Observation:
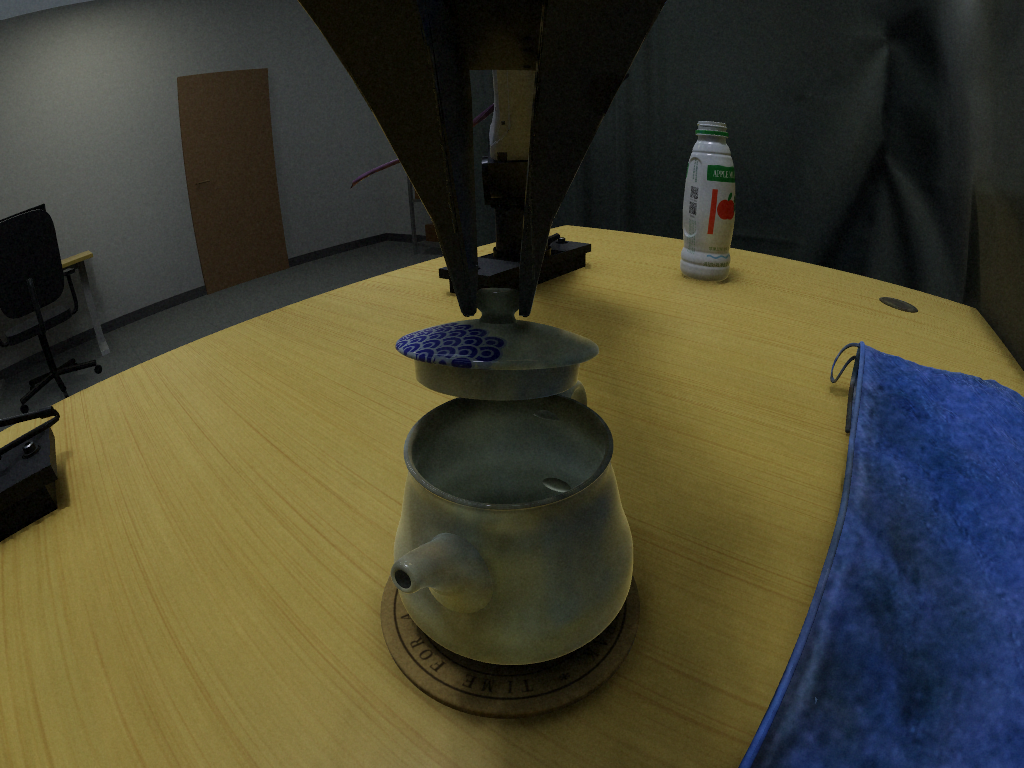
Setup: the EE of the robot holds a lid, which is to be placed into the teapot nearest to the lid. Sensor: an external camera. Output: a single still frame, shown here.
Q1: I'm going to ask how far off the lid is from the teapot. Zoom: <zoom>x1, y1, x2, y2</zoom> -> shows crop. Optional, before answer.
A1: <zoom>260, 240, 650, 630</zoom>
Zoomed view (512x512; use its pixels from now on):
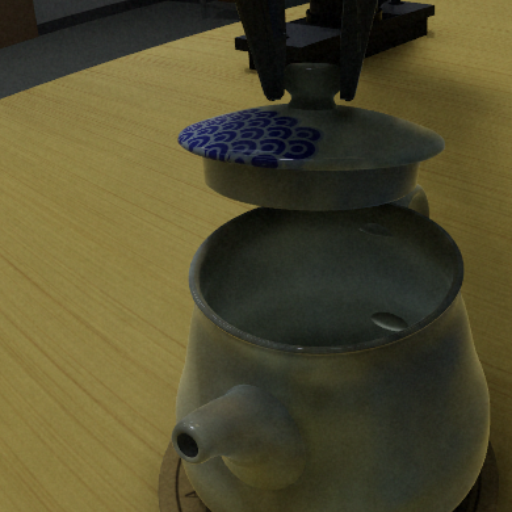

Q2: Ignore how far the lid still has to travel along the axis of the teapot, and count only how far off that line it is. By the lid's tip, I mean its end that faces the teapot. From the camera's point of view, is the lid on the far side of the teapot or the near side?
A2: The far side

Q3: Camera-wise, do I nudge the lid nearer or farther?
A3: nearer

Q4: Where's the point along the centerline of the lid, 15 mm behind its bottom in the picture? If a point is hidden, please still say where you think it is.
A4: (312, 119)

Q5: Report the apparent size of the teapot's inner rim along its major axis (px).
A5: 257 px

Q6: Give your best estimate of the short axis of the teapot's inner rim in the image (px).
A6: 146 px

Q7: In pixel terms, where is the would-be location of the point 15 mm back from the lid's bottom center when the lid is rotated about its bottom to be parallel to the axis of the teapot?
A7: (307, 122)

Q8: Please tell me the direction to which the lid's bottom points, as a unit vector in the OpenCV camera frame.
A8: [-0.03, 0.96, 0.26]

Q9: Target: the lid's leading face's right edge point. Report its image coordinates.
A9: (415, 182)

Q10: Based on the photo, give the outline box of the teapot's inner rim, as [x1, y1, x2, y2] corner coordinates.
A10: [197, 198, 454, 344]

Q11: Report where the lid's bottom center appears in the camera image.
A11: (310, 180)

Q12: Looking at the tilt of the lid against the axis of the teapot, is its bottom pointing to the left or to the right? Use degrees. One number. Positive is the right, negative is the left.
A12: -4

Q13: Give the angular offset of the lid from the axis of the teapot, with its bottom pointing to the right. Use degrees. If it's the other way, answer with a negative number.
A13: -4

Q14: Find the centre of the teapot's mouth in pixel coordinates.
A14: (325, 258)

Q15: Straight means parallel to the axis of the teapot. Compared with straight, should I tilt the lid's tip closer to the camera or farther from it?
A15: Farther from the camera.

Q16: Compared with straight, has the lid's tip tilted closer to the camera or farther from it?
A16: Closer to the camera.

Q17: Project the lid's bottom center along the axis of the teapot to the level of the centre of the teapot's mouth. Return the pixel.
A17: (312, 218)

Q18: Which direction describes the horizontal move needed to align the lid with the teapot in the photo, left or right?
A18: Right

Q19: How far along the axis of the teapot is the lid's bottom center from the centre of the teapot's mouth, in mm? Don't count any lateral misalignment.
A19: 11 mm

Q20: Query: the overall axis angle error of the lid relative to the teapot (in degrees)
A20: 13°
